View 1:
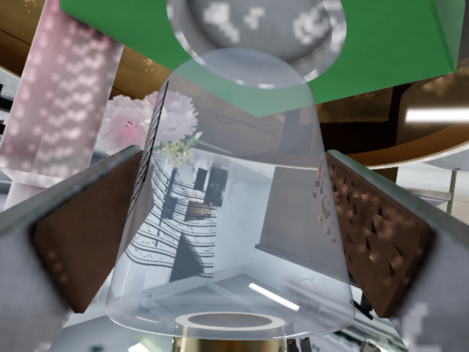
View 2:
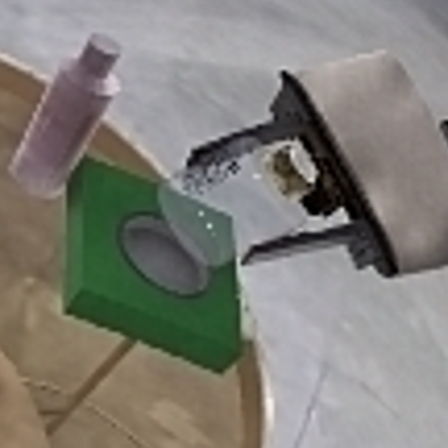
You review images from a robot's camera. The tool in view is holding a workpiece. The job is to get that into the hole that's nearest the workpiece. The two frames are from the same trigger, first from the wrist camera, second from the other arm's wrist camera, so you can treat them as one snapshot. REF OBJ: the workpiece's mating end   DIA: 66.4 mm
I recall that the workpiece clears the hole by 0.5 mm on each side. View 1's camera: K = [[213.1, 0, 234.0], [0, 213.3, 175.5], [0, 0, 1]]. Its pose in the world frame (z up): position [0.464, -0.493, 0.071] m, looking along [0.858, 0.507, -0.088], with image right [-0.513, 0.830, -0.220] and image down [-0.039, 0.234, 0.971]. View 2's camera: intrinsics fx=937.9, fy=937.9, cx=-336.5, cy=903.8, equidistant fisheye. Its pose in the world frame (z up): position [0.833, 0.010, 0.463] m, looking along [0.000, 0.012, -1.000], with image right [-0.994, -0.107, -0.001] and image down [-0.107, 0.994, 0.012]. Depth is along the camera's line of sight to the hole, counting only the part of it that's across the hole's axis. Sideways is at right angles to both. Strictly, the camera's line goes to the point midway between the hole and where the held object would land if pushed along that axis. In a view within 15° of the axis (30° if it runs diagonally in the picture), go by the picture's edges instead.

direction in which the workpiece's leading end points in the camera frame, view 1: [0.02, -0.90, 0.44]
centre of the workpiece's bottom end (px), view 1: [235, 117]
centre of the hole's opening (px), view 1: [252, 43]
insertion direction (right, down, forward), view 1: [0.22, -0.97, 0.09]
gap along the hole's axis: 35.4 mm
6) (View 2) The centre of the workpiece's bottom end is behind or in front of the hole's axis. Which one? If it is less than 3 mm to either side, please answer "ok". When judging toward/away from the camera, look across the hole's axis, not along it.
ok
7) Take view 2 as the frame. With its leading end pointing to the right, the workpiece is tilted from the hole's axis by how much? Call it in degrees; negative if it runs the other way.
-19
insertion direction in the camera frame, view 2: [0.00, -0.01, 1.00]
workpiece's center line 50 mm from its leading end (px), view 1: [232, 230]
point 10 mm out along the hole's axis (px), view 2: [172, 246]
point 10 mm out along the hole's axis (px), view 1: [247, 63]
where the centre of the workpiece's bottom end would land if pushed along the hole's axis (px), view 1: [252, 44]
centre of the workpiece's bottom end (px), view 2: [188, 225]
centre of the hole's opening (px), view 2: [166, 254]
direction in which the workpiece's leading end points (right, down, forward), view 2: [-0.40, -0.02, 0.92]
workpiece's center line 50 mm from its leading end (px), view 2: [247, 194]
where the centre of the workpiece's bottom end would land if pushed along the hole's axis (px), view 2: [166, 254]
